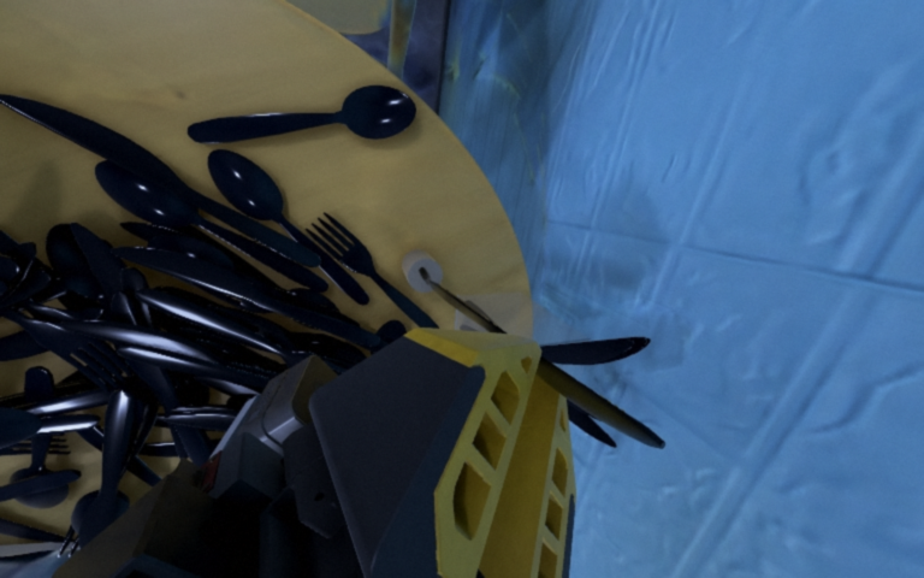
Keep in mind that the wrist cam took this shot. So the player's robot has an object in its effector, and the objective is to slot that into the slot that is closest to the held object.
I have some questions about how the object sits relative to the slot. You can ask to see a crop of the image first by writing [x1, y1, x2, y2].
[370, 240, 500, 370]
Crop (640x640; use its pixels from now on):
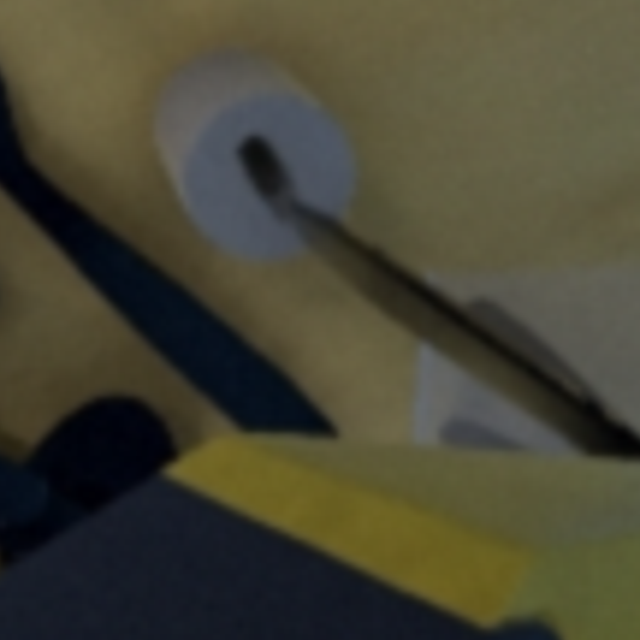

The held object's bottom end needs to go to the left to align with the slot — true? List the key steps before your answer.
Leading end at (301, 223), slot at (270, 179)
Gap along the axis ≈ 12.7 mm
Pushed straight in, it lands at (283, 198)
Its miss has a component of 11.9 px to the right
Scale that way ≈ 6.34 px/mm
Offset = 11.9 / 6.34 = 1.9 mm
Final answer: yes

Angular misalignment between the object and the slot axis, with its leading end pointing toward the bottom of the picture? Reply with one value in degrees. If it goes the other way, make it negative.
4

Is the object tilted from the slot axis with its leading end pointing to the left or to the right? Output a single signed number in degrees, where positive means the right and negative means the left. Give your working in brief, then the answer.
Leading end at (301, 223)
50 mm back along its center line: (434, 322)
If it were straight, that would be at (394, 357)
The difference has a component of 41.6 px to the right
At about 8.31 px/mm, that's 41.6 / 8.31 = 5.0 mm
Its back end leans asin(5.0 / 50) = 6° that way, so its leading end points to the left
Final answer: -6

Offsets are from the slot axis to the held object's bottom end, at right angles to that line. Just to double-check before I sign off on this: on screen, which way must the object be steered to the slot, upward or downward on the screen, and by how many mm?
Upward, 3.3 mm

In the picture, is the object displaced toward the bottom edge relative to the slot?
Yes
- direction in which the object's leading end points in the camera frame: [-0.41, -0.24, 0.88]
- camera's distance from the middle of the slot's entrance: 21.5 cm
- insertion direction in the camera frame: [-0.31, -0.32, 0.89]
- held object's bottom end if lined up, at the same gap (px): (287, 203)
